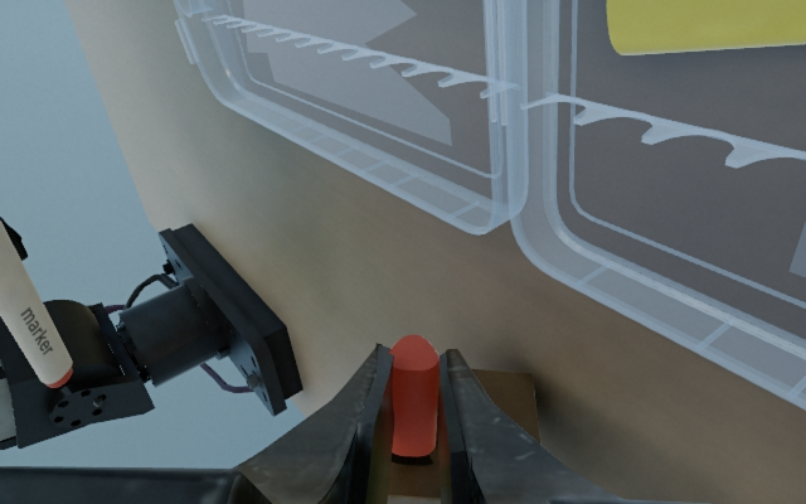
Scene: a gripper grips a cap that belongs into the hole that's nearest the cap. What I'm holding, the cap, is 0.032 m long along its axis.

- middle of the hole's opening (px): (411, 436)
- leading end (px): (411, 438)
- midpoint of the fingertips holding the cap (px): (414, 344)
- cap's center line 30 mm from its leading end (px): (412, 360)
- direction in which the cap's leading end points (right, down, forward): [0.00, 0.79, 0.61]
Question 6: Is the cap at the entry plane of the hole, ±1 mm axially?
no
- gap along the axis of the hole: 6.3 mm
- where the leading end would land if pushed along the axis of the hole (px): (408, 448)
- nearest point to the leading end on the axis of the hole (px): (414, 426)
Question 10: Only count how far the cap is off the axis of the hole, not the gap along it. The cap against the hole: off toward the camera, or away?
toward the camera
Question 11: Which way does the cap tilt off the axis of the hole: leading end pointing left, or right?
right
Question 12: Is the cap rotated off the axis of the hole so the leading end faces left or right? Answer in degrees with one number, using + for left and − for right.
-7
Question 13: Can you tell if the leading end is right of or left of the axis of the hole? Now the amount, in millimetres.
0.0 mm
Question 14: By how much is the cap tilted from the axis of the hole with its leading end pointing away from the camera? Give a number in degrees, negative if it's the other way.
-10
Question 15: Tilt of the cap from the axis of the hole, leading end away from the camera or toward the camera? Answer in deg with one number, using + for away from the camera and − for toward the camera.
-10
